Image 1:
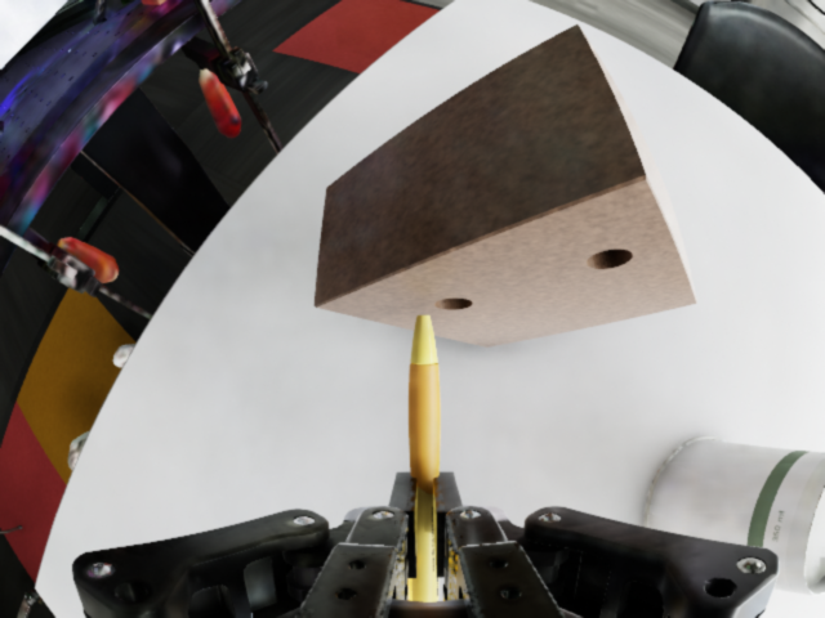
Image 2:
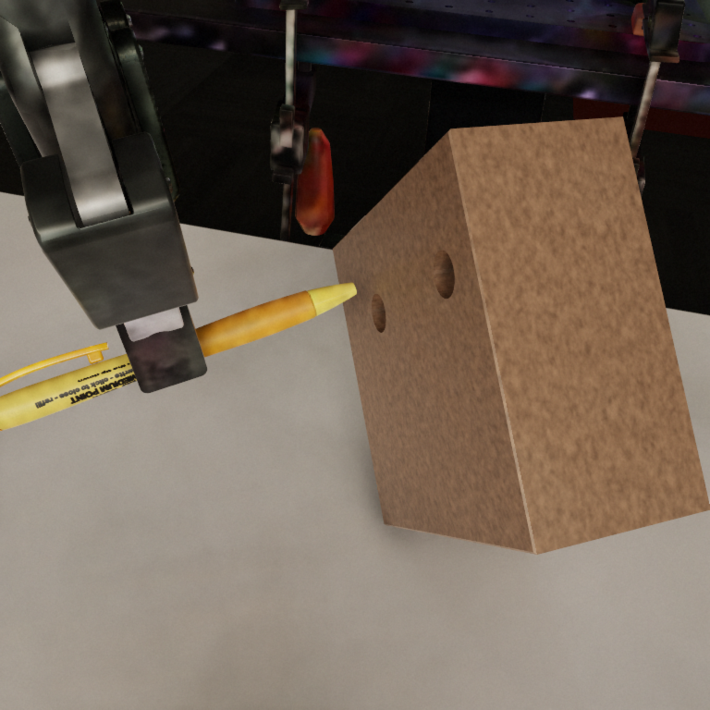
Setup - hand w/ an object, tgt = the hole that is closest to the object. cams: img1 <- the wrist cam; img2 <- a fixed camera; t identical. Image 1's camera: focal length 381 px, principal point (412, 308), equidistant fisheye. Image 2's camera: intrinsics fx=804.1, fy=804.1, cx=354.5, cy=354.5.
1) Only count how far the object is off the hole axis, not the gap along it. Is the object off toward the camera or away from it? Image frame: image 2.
away

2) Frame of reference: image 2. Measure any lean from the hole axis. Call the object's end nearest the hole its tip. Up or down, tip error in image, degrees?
Up 12°

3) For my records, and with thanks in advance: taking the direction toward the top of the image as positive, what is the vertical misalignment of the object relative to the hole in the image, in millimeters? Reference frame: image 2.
+9.3 mm

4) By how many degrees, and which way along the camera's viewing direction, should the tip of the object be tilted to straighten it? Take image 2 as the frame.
8° away from the camera
